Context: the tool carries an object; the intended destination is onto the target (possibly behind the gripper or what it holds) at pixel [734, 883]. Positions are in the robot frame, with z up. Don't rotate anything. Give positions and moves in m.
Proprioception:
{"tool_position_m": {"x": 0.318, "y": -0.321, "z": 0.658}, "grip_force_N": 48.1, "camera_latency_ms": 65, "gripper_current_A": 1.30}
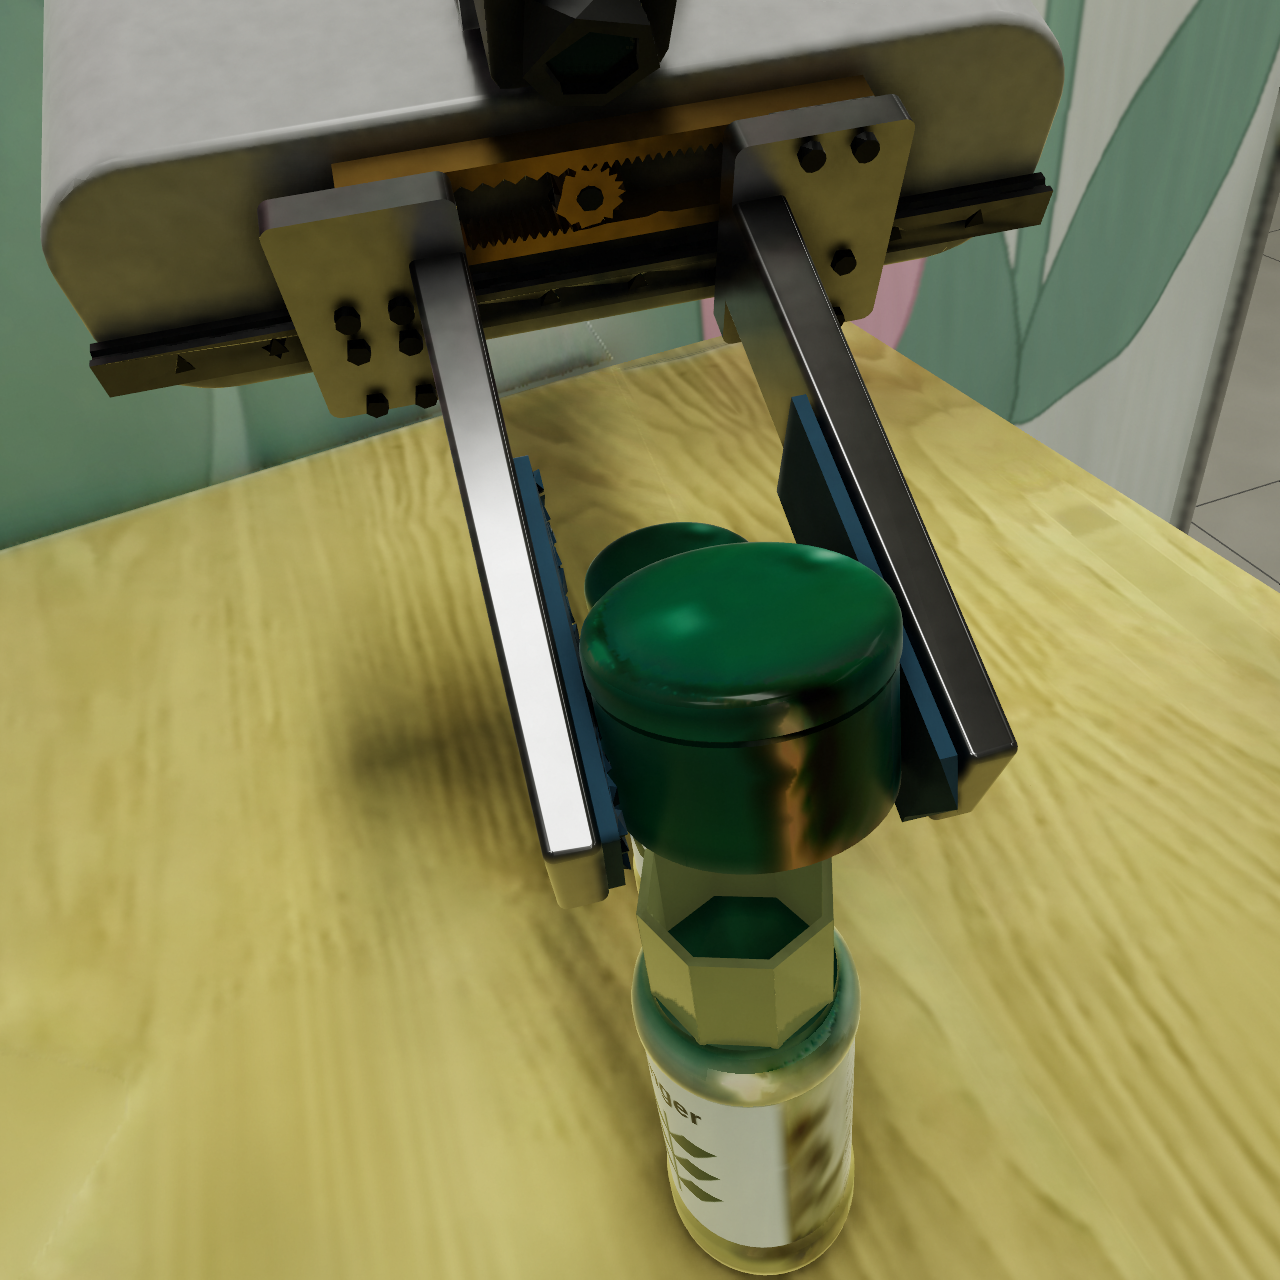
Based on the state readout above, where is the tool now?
{"x": 0.318, "y": -0.321, "z": 0.658}
